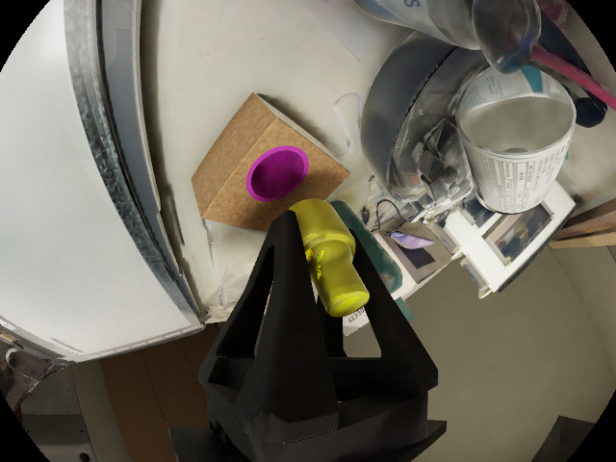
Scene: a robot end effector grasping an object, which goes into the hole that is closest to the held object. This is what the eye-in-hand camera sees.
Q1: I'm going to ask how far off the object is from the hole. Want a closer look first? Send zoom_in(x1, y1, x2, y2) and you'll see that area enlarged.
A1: zoom_in(180, 120, 430, 370)
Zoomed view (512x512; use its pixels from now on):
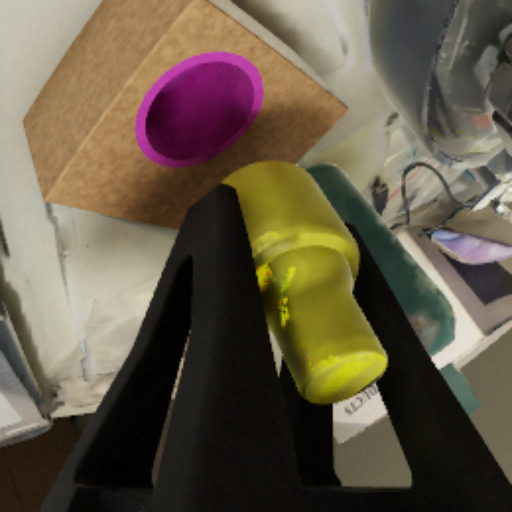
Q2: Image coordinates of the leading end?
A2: x=261, y=212
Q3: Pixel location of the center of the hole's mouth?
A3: x=200, y=113
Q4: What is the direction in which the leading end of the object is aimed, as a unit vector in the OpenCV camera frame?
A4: [-0.29, -0.59, 0.76]
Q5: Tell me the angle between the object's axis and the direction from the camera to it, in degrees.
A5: 39°
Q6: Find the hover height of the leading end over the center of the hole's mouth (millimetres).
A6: 25.8 mm
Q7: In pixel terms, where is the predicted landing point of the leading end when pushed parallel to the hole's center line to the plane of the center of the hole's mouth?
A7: x=214, y=141
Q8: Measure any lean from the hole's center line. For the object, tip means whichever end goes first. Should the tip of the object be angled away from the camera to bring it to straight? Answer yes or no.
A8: no
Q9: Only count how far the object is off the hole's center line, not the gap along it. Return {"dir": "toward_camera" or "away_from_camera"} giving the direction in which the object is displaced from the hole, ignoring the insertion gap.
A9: {"dir": "away_from_camera"}
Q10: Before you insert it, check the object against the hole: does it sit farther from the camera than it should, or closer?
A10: Farther
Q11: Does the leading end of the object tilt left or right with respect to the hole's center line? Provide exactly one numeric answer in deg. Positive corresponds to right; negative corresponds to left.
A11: +4
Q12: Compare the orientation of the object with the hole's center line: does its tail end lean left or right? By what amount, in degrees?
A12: left, 4°
